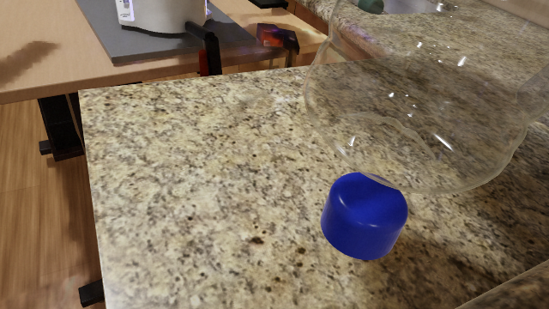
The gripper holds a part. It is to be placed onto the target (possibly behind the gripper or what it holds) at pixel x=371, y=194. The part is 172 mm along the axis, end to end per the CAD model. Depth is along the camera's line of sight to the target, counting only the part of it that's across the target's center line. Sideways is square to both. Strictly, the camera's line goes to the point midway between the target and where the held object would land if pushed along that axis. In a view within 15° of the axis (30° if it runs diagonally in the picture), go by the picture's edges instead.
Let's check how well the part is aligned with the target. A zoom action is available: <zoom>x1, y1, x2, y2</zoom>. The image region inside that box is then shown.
<zoom>240, 0, 520, 280</zoom>
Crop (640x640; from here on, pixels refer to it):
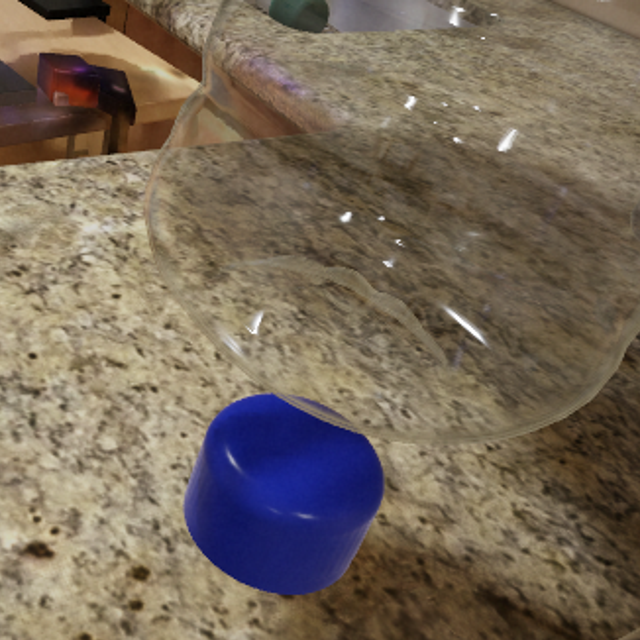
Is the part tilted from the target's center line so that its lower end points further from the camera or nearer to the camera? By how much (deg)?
10° nearer
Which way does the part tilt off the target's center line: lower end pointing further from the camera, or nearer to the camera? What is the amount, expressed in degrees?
10° nearer
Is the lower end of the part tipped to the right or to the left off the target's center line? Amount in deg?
6° left
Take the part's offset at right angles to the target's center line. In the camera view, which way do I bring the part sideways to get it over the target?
To the right
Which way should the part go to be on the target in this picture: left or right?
right
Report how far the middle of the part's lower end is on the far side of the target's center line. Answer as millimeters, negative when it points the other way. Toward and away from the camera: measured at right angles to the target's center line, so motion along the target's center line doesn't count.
0.8
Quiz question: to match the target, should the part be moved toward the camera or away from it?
Toward it
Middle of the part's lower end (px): [327, 332]
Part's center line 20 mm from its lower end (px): [394, 215]
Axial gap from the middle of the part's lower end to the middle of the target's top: 22.2 mm
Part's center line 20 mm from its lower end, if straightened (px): [375, 217]
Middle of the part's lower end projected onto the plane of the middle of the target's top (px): [285, 435]
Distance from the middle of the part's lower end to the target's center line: 3.0 mm
